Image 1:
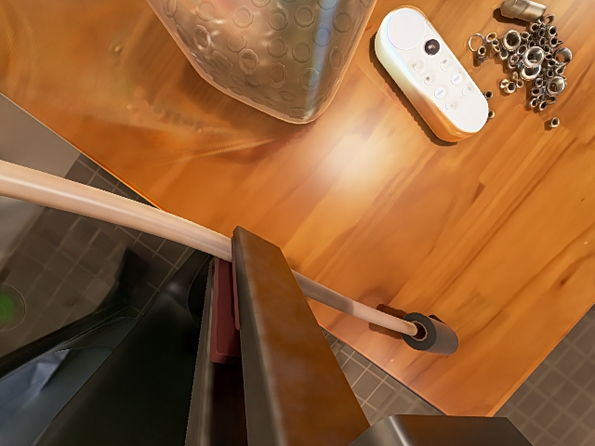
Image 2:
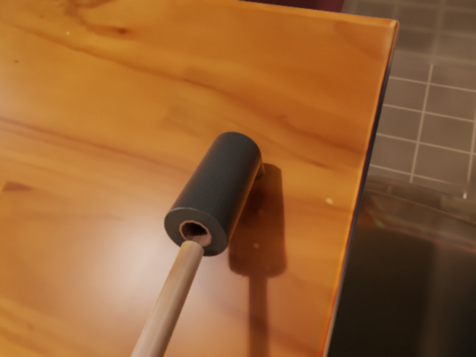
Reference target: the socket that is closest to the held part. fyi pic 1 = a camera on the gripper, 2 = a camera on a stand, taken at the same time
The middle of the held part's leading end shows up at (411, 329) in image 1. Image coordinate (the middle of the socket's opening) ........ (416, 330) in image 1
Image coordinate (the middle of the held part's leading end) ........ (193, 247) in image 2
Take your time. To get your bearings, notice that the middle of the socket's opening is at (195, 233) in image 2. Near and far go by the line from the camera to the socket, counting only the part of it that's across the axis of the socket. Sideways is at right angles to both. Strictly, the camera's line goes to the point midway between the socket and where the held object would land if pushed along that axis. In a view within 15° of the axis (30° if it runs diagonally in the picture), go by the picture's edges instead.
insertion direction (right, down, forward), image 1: [0.72, 0.41, 0.56]

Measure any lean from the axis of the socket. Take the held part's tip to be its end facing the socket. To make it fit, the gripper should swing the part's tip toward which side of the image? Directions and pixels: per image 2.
Right

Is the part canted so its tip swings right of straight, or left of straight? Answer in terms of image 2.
Left
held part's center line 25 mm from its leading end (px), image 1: (394, 323)

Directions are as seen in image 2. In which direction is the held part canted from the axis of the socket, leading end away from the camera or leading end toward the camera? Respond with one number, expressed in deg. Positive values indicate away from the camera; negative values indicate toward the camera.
-3

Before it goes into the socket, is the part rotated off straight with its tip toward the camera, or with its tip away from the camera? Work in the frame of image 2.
It's rotated with its tip toward the camera.
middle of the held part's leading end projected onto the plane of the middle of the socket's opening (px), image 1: (414, 330)
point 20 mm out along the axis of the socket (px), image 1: (405, 327)
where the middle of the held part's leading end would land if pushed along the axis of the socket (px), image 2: (198, 237)
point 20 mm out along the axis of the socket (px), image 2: (172, 277)
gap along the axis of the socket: 4.8 mm

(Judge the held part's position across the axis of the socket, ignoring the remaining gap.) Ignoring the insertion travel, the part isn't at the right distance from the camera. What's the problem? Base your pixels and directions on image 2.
It's too far from the camera.
